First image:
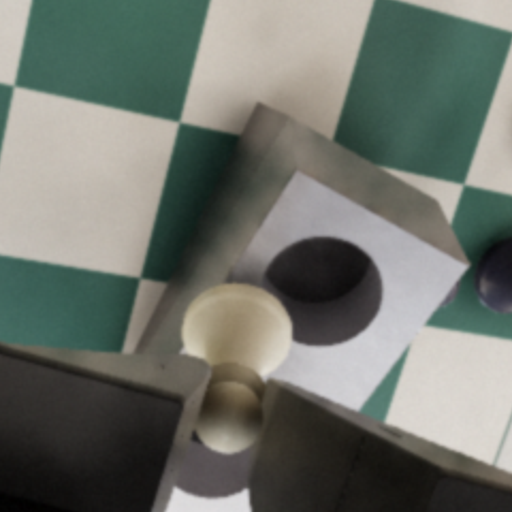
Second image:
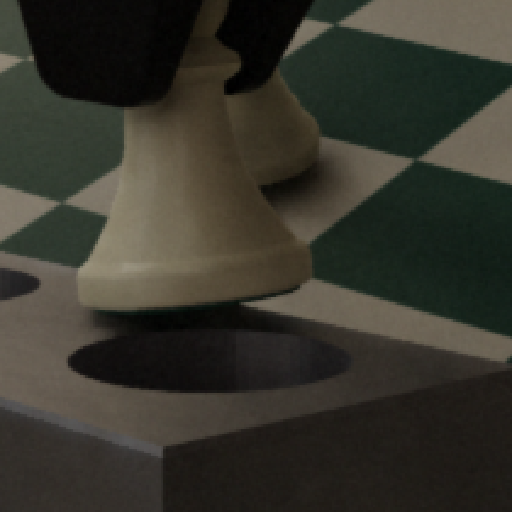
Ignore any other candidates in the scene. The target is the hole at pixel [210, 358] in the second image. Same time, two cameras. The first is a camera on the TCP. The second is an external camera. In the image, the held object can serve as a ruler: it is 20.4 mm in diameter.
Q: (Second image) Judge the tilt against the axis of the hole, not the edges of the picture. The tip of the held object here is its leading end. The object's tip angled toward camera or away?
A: toward

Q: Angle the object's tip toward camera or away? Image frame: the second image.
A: away

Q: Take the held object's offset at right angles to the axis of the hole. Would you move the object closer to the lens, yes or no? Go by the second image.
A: Yes

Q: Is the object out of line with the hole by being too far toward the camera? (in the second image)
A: No

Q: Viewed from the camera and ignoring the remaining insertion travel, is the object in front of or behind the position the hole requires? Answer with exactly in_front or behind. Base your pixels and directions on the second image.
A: behind

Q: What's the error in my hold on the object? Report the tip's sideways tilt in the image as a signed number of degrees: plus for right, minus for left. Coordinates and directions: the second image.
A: 6°

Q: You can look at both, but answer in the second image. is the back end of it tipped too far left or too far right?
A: left

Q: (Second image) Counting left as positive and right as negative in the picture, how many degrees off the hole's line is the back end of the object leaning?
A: 6°

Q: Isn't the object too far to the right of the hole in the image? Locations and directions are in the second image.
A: No
